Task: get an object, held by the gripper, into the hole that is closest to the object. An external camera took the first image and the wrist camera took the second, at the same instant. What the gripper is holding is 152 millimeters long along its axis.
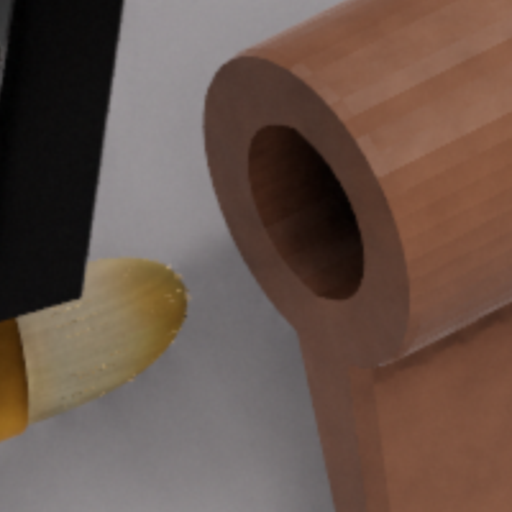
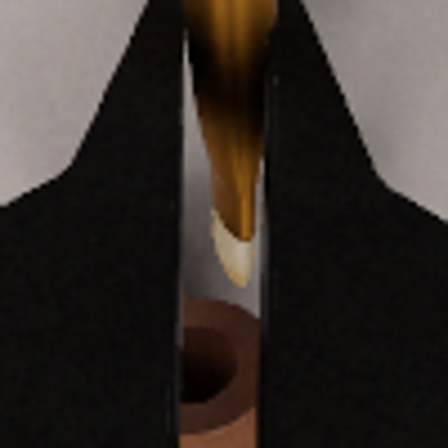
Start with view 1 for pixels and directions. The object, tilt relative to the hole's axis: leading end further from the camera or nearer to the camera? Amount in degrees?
nearer, 5 degrees
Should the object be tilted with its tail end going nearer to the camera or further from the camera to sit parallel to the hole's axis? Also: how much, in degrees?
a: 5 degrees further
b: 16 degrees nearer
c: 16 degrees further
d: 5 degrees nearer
d
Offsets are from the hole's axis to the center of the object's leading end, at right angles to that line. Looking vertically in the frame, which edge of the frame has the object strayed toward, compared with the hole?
The bottom edge
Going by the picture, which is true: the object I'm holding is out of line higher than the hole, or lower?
lower
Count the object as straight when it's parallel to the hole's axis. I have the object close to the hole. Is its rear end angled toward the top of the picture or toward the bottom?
Top
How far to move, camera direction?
8.8 mm toward the camera.
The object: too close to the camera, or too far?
Too far
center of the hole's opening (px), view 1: (305, 212)
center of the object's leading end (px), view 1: (190, 292)
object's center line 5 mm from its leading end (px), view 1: (93, 328)
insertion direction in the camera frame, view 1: [0.77, -0.39, 0.50]
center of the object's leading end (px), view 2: (234, 276)
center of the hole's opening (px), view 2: (190, 364)
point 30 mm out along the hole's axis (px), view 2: (123, 136)
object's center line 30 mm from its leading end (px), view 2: (229, 31)
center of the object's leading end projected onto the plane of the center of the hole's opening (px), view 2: (238, 293)
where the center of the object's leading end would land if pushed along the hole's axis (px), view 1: (235, 270)
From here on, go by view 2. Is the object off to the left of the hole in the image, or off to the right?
It's off to the right.
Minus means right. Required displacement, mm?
5.8 mm
